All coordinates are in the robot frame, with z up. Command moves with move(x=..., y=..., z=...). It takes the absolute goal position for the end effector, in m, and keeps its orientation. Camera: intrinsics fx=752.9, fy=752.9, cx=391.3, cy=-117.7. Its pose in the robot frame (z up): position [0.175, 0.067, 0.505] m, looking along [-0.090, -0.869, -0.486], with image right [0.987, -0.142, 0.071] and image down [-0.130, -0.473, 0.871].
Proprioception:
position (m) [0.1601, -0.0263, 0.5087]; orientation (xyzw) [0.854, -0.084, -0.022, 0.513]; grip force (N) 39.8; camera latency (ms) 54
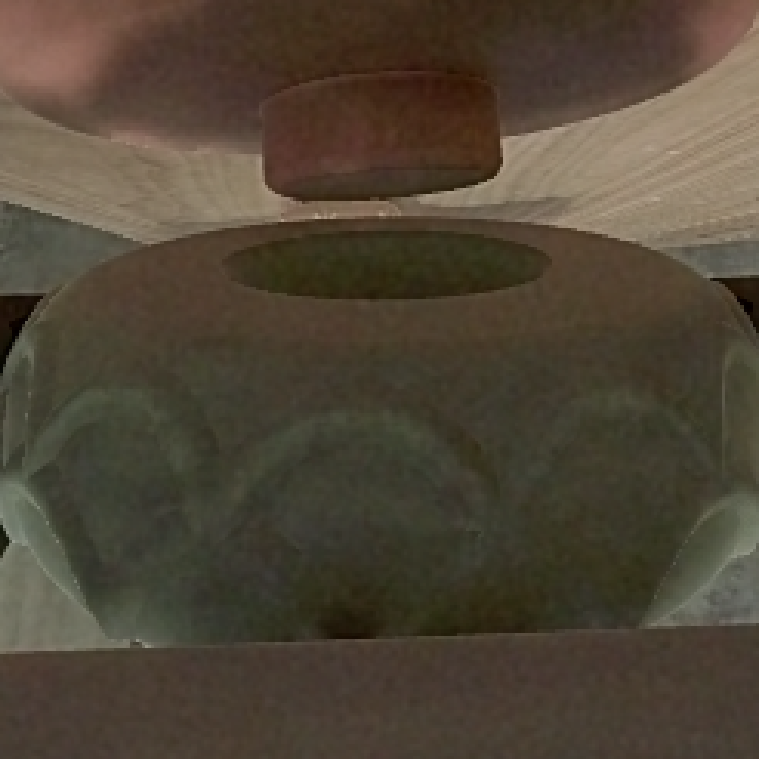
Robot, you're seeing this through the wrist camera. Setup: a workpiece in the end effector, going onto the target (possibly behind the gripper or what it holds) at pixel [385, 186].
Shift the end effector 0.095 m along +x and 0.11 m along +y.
move(x=0.2551, y=0.0837, z=0.5087)
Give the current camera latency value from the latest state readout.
54 ms
